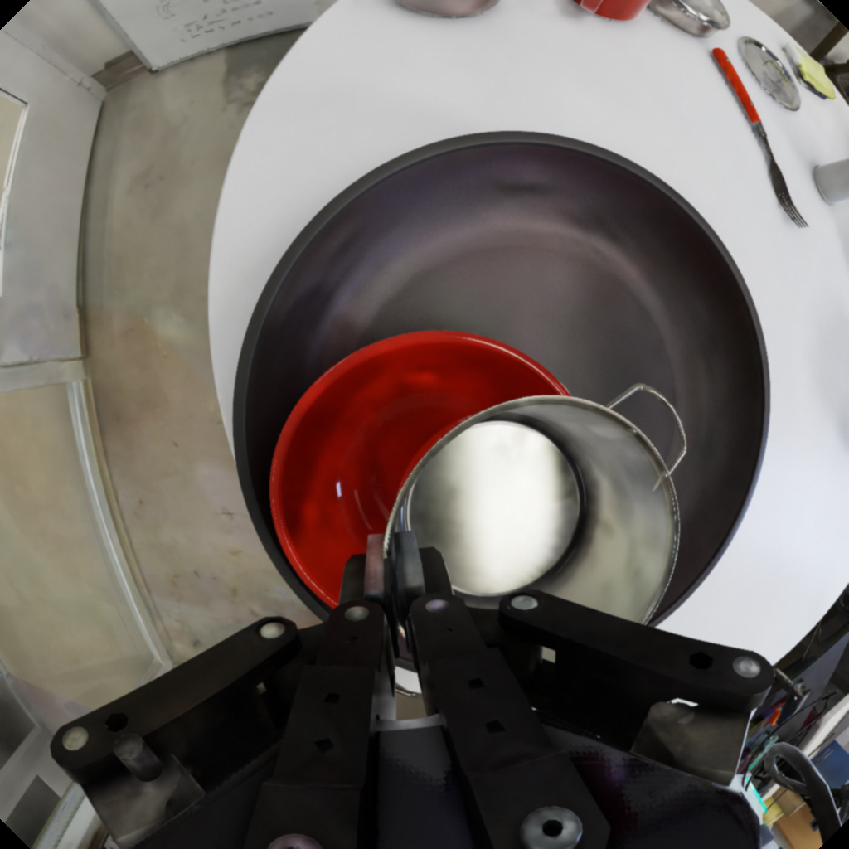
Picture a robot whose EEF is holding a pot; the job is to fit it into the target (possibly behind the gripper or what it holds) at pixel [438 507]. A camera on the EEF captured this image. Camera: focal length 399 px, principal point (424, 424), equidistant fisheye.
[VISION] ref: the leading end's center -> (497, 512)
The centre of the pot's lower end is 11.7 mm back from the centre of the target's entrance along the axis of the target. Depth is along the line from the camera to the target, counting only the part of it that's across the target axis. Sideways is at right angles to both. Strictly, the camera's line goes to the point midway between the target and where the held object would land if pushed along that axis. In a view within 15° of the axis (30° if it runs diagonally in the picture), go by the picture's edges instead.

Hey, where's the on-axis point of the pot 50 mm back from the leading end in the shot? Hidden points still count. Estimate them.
(530, 544)
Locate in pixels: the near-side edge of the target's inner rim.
(375, 353)
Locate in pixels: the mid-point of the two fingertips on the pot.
(394, 556)
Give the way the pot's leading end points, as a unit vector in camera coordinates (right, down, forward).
[-0.04, 0.00, 1.00]
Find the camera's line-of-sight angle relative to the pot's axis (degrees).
18 degrees
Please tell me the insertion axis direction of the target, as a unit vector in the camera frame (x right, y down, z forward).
[-0.05, -0.18, 0.98]
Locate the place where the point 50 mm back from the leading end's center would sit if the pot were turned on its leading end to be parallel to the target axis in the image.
(529, 570)
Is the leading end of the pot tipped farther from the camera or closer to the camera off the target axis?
farther
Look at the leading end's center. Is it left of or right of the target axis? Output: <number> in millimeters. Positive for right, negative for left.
+24.2
